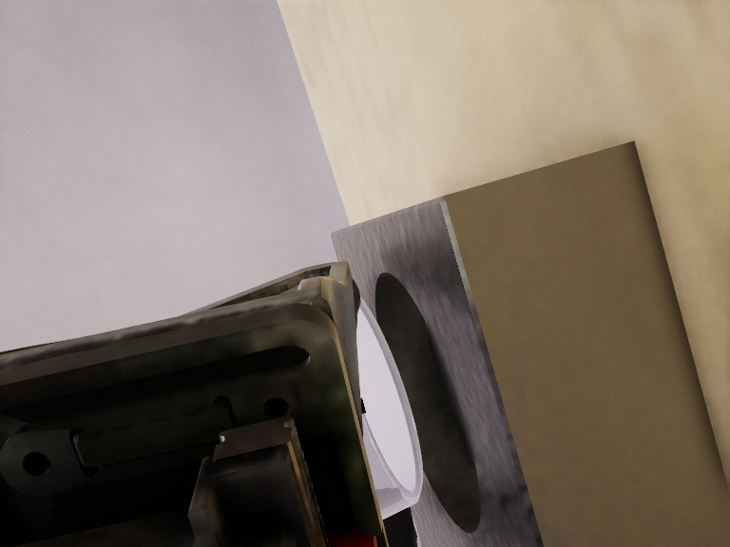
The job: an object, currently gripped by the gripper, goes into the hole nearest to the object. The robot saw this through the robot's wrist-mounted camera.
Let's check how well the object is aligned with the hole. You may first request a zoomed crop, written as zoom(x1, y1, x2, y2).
zoom(180, 107, 620, 547)
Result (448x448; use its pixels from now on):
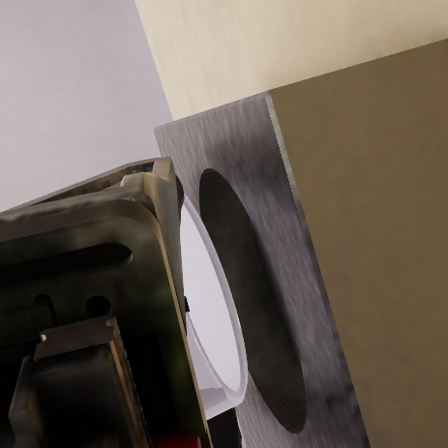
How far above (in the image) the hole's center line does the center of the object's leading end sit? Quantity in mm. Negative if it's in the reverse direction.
5.1
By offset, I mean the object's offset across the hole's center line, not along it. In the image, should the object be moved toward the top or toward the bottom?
Bottom
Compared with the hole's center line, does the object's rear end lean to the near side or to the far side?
Near side
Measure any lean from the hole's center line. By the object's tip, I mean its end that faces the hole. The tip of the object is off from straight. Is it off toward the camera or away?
away
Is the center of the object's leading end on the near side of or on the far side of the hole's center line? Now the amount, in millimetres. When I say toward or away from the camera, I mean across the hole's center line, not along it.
Far side, 20.9 mm
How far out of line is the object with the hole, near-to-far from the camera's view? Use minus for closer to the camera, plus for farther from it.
+20.9 mm
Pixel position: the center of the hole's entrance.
(246, 299)
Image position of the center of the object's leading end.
(203, 288)
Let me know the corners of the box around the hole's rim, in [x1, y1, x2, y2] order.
[199, 168, 306, 433]
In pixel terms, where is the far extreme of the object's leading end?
(184, 296)
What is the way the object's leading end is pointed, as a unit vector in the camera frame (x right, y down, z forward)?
[0.93, -0.29, 0.23]
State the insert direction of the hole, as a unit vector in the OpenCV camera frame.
[0.94, -0.28, 0.20]
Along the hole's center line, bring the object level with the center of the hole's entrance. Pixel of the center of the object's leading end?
(220, 282)
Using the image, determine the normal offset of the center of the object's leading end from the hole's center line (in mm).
21.5 mm
